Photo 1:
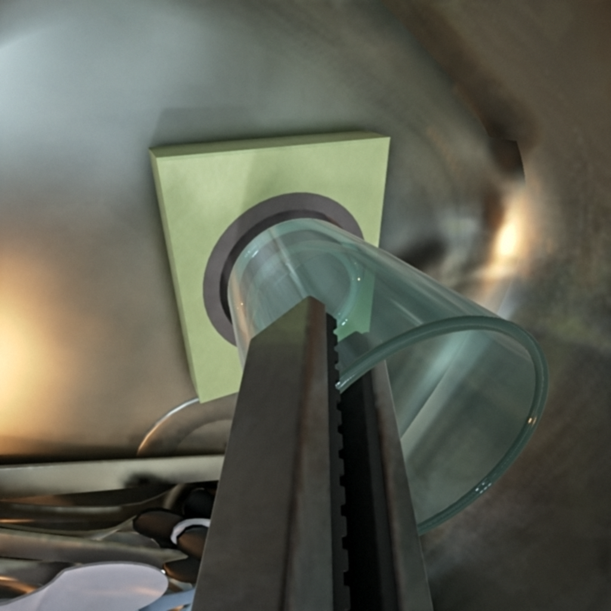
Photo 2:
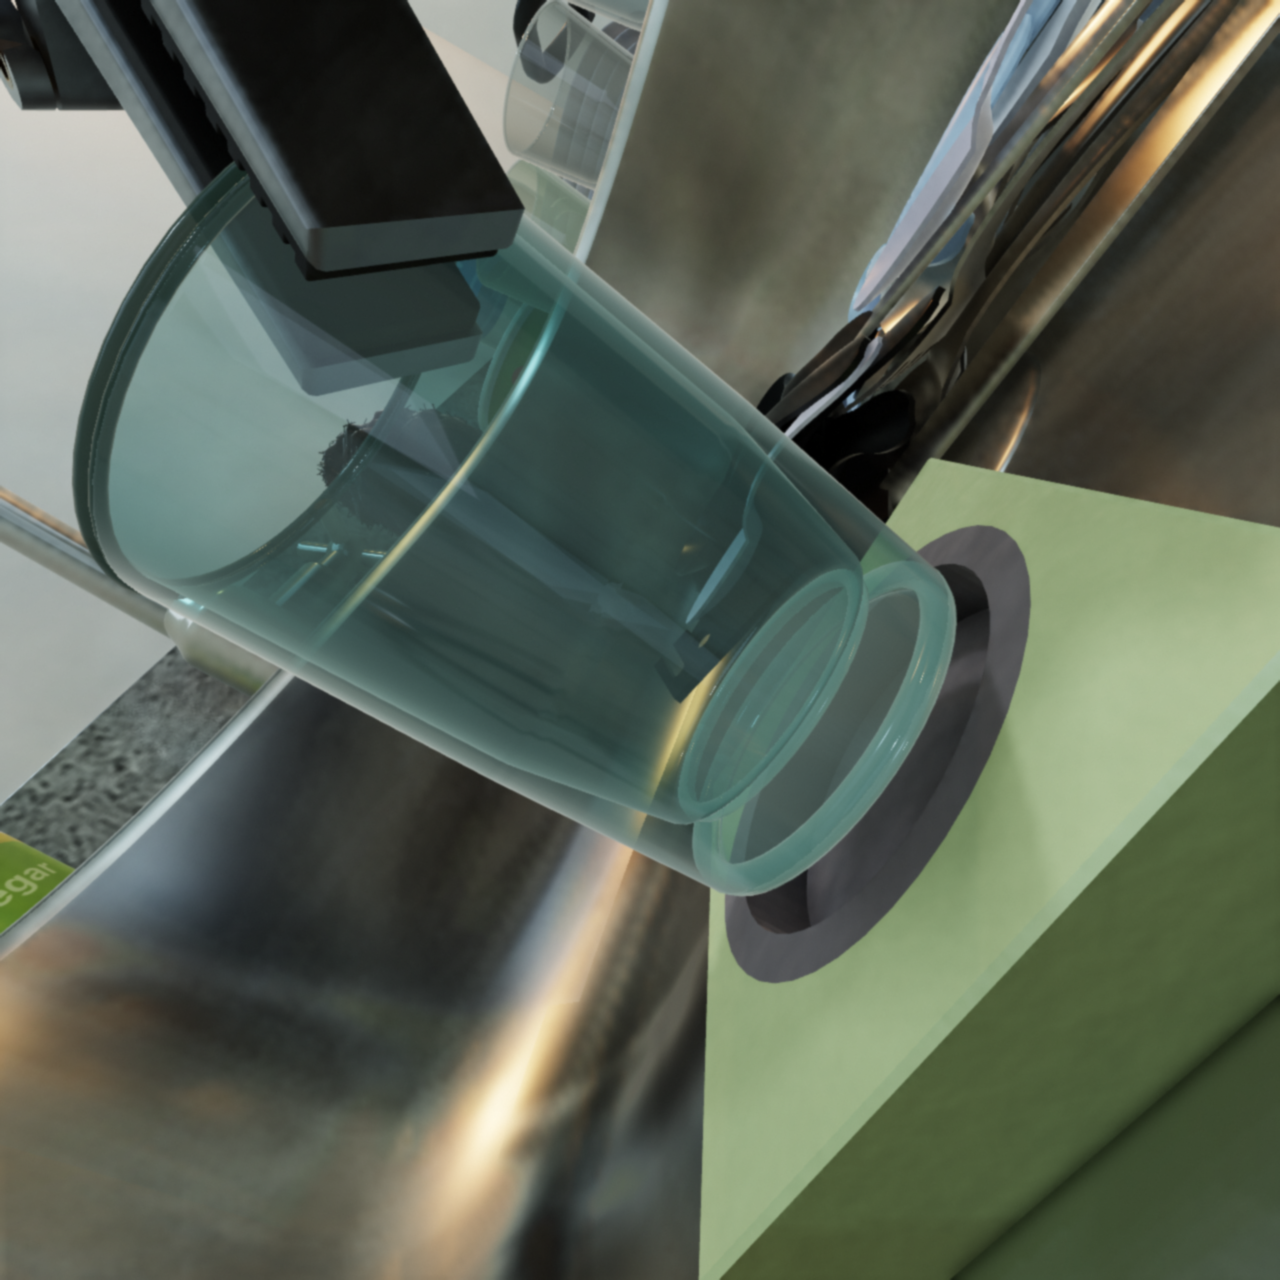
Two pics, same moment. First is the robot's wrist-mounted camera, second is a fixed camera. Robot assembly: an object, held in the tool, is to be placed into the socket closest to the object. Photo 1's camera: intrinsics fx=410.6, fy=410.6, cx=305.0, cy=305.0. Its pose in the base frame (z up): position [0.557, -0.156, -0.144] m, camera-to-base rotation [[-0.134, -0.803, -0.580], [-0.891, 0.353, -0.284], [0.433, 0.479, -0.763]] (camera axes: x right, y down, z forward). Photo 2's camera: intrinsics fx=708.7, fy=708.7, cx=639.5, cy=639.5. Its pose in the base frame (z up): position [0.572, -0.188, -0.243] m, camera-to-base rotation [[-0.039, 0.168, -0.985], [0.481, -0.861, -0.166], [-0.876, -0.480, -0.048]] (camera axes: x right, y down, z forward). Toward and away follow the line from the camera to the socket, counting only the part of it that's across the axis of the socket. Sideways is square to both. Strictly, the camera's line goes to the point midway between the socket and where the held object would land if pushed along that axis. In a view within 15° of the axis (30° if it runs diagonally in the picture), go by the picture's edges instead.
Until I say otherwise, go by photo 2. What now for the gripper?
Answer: Tilt the object's rear end 5 deg toward the bottom of the picture and 4 deg further from the camera, pivoting on its leading end. Then slide it straight in.
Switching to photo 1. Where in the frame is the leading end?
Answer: [296, 285]
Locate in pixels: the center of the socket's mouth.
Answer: [291, 280]
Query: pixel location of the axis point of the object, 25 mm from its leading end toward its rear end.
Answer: [318, 314]
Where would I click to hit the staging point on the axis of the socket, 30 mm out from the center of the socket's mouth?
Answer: [324, 316]
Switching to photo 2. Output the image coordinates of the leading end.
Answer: [819, 728]
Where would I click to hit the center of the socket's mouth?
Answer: [846, 739]
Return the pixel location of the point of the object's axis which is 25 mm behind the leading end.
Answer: [687, 639]
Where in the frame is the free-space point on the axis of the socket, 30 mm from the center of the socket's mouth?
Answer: [678, 646]
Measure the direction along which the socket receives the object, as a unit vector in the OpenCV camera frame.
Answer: [0.88, 0.48, 0.05]
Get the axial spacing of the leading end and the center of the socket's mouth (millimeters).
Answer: 5
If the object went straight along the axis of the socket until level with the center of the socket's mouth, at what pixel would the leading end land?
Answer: [844, 741]
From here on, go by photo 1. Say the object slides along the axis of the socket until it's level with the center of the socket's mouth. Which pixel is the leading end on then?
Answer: [292, 280]
